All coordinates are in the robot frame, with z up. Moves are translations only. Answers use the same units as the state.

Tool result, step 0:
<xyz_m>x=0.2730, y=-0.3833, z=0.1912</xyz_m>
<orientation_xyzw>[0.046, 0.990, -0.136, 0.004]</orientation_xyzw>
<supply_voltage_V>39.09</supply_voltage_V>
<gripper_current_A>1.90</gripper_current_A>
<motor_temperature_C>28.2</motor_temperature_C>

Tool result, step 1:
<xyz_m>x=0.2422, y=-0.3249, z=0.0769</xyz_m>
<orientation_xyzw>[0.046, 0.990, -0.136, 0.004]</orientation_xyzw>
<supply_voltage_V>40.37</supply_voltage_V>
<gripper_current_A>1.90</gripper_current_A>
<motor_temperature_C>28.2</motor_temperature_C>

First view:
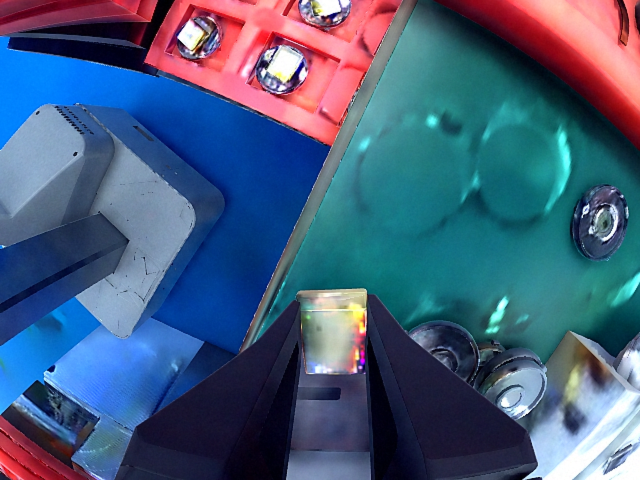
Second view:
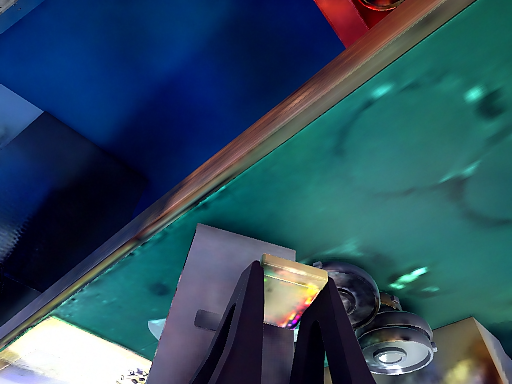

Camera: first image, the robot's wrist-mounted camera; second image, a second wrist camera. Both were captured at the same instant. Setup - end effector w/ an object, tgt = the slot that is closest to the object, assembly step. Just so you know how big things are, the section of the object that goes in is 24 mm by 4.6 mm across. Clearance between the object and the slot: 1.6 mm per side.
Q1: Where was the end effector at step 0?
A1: x=0.2730, y=-0.3833, z=0.1912
